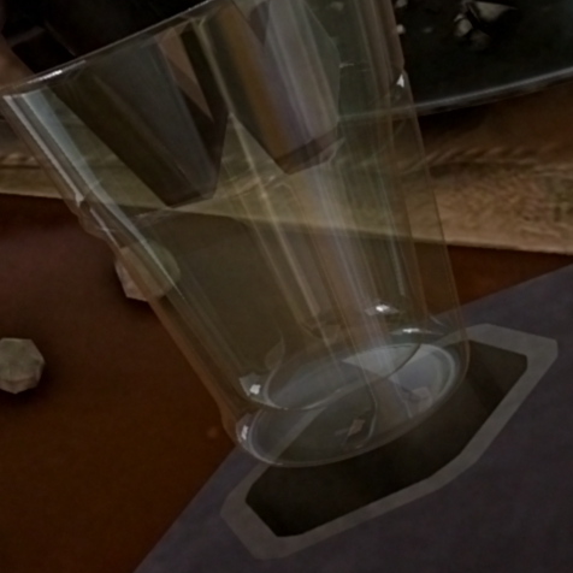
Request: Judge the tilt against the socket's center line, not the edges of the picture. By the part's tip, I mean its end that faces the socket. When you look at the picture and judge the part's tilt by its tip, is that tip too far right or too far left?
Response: The tip is too far left.

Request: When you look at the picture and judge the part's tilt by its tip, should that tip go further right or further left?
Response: The tip should go further right.

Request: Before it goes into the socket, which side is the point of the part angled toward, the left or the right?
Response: It's angled toward the left.

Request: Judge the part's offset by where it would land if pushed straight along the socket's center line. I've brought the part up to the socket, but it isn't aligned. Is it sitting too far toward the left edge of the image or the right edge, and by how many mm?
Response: The left edge, 0.7 mm

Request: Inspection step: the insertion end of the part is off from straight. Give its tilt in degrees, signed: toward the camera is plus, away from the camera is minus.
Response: -7°

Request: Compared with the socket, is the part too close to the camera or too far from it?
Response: Too far

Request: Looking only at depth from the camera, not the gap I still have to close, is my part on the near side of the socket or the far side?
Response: It's on the far side.

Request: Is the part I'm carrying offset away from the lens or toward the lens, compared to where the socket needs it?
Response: It's offset away from the lens.
